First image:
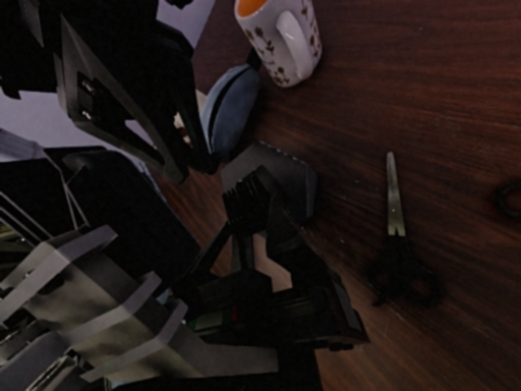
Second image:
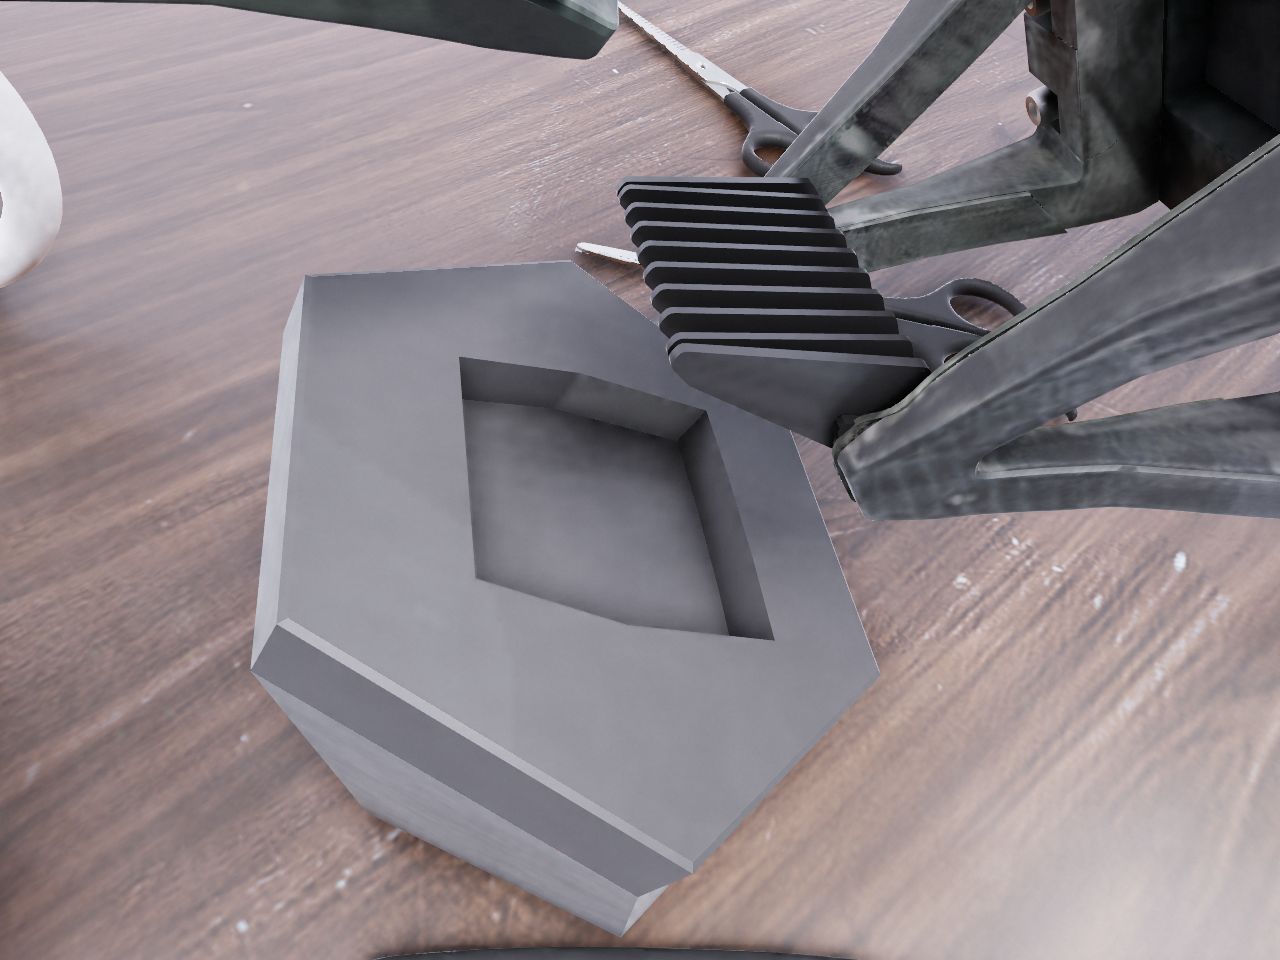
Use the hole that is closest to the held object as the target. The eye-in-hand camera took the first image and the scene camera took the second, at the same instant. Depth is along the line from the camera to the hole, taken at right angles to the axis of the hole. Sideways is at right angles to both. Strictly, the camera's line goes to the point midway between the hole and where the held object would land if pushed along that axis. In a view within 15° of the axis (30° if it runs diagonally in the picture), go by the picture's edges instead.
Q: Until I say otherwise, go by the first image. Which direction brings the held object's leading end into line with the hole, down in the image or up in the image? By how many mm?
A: 2.7 mm up
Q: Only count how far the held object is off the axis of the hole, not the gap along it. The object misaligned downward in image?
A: Yes
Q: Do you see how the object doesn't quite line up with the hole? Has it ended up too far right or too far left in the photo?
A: It's ended up too far right.
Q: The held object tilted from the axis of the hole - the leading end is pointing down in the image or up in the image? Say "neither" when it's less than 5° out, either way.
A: neither
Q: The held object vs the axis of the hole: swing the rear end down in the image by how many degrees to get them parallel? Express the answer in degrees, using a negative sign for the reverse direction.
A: -2
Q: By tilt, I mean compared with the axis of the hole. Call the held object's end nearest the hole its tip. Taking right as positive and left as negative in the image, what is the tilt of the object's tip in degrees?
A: -7°
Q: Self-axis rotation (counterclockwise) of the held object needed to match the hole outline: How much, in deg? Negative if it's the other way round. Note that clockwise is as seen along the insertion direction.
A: 3
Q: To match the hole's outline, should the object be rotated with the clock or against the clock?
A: against
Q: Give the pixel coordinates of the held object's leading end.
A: [252, 206]
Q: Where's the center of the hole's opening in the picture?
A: [261, 193]
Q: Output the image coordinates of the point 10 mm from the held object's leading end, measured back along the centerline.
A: [250, 210]
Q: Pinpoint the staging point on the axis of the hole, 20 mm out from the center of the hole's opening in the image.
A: [255, 198]
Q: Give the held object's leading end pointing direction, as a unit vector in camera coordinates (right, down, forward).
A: [0.21, -0.31, 0.93]
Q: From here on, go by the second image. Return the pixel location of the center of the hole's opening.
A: [617, 489]
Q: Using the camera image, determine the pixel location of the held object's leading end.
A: [767, 350]
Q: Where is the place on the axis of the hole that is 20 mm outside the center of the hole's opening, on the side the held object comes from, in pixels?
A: [681, 421]
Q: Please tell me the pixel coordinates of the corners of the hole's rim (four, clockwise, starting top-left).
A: [457, 336], [708, 411], [777, 641], [477, 608]
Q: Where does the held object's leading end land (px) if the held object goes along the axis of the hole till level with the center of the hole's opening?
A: [637, 485]
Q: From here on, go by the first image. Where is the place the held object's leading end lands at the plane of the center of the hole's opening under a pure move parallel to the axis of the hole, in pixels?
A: [264, 196]
